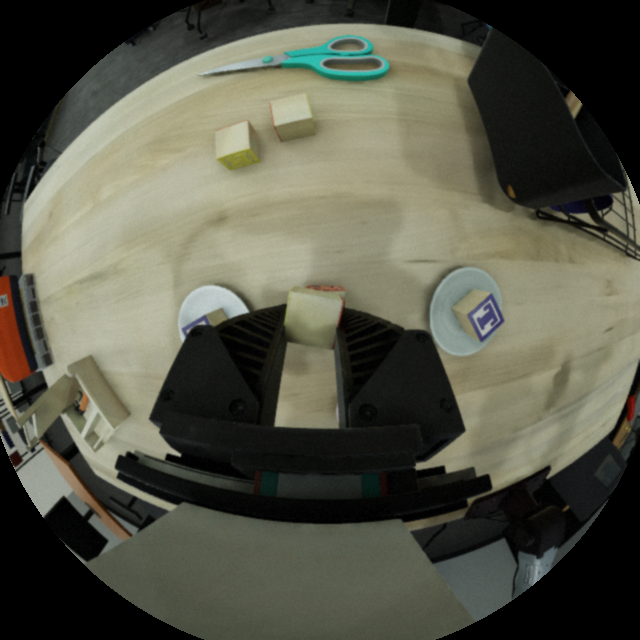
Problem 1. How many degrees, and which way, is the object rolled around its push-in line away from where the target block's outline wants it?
10° clockwise.
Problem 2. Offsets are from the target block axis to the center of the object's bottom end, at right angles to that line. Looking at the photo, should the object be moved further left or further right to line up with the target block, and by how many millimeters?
Further right, 7 mm
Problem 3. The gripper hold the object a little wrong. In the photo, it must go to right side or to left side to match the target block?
Right side
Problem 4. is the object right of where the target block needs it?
no
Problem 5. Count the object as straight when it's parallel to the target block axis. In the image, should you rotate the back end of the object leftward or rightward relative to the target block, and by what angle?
Leftward, 3°
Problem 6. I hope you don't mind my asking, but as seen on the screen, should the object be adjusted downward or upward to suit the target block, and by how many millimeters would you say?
Downward, 1 mm
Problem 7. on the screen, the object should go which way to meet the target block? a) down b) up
a
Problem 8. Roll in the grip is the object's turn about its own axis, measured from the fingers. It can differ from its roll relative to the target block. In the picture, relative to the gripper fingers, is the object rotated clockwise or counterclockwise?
It's rotated clockwise.
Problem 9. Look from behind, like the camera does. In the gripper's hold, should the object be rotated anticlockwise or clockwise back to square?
It should be rotated anticlockwise by 9 degrees.
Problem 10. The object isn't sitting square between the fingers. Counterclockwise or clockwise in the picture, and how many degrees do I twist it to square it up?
Counterclockwise, 9°
